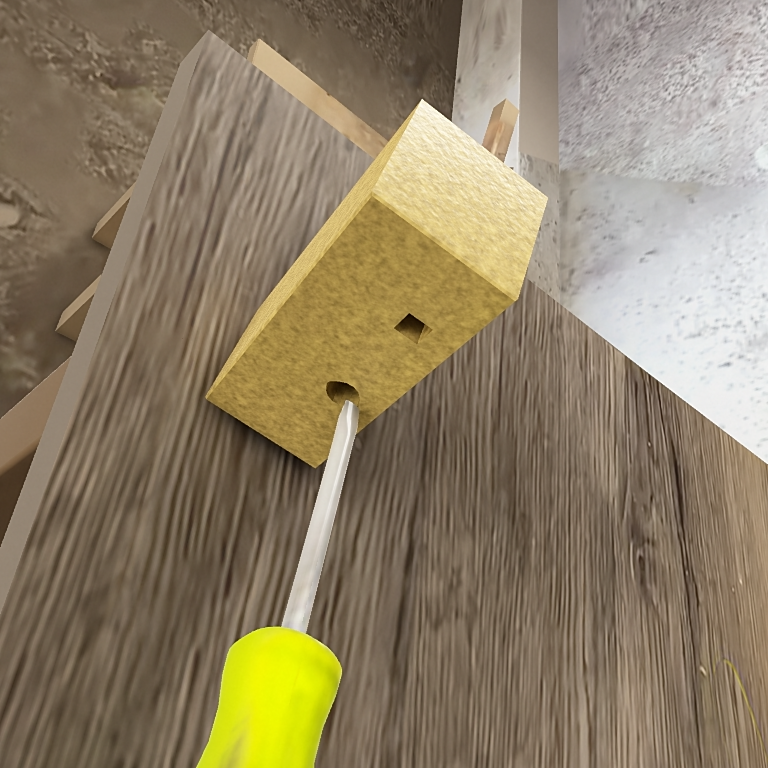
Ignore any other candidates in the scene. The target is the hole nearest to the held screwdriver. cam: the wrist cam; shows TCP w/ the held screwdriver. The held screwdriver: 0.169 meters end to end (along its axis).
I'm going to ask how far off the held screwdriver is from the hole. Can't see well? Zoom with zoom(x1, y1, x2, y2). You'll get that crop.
zoom(280, 330, 430, 480)
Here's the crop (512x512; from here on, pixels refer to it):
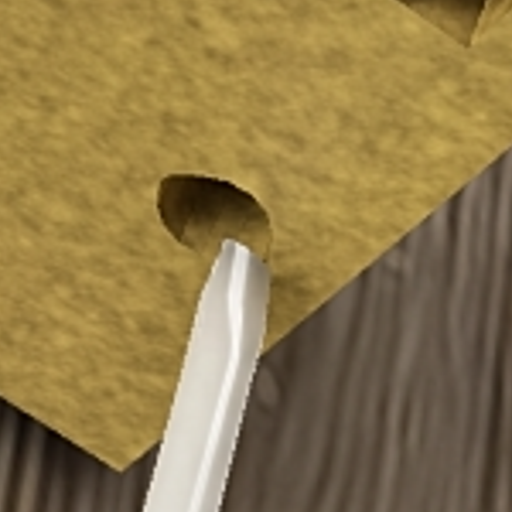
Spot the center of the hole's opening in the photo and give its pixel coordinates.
(214, 219)
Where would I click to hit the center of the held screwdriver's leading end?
(248, 255)
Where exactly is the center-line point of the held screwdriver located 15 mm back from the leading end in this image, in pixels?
(213, 388)
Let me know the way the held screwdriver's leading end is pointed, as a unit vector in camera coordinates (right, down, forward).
[0.14, -0.62, 0.77]
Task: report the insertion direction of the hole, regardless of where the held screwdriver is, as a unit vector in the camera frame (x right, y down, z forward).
[0.29, -0.71, 0.64]
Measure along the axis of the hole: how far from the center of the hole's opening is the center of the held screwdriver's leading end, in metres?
0.001 m
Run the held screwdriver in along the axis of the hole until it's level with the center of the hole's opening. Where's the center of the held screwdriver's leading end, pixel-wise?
(251, 248)
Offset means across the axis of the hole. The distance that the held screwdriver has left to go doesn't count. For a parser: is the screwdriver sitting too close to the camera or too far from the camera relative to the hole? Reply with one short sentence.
It is too far from the camera.
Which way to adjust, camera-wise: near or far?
Near.
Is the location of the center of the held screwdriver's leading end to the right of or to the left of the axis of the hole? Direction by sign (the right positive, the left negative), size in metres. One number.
0.004
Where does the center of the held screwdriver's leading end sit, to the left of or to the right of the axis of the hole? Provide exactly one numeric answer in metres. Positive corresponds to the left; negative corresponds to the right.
-0.004
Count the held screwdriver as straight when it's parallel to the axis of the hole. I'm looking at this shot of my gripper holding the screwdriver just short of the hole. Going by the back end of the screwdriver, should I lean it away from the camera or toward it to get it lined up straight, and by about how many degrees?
Away from the camera, 11°
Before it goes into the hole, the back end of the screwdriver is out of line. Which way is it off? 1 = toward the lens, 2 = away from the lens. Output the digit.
1
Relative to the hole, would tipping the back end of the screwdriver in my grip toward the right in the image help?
No
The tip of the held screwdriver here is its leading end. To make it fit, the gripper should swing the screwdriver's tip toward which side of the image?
Right
